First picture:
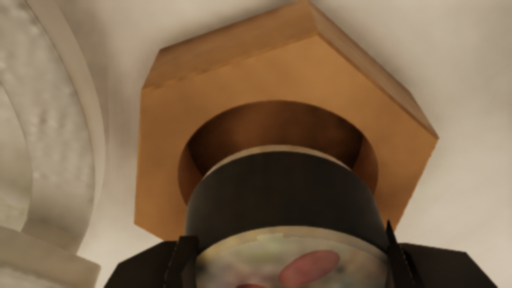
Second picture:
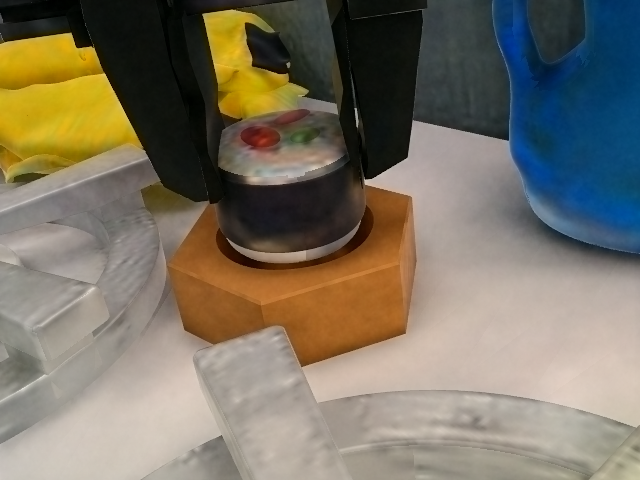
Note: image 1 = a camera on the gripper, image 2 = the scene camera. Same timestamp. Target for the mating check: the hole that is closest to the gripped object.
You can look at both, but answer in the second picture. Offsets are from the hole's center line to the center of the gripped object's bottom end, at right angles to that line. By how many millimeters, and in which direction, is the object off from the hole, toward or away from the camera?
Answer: 3.3 mm toward the camera
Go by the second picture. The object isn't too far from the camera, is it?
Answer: No, it isn't.
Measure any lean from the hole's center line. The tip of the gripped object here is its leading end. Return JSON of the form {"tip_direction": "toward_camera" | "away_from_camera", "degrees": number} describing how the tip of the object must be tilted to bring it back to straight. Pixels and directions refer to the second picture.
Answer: {"tip_direction": "toward_camera", "degrees": 4}
